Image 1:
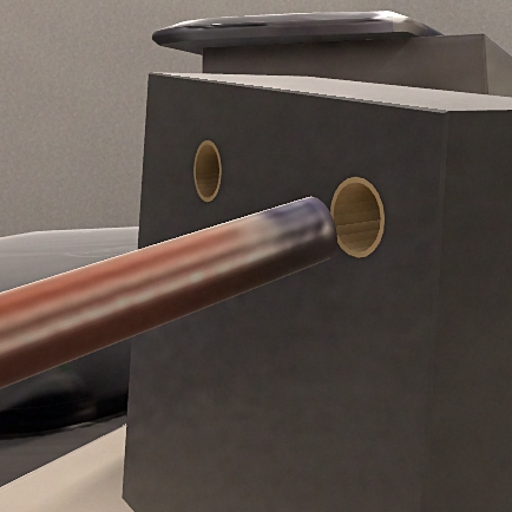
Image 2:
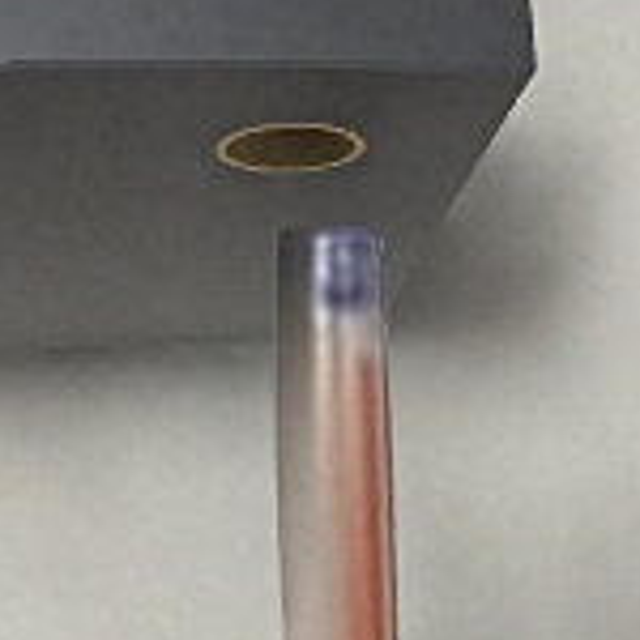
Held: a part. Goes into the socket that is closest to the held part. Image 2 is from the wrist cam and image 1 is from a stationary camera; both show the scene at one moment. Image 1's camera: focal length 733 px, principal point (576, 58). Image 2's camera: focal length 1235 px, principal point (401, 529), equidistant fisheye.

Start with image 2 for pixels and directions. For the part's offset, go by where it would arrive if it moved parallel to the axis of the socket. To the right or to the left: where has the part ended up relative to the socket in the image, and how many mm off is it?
To the right, 3.3 mm
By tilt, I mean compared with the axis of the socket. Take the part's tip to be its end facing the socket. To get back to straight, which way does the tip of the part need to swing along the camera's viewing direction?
Away from the camera
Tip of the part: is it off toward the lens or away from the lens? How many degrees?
Toward the lens, 10°
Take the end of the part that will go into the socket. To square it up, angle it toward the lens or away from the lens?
Away from the lens
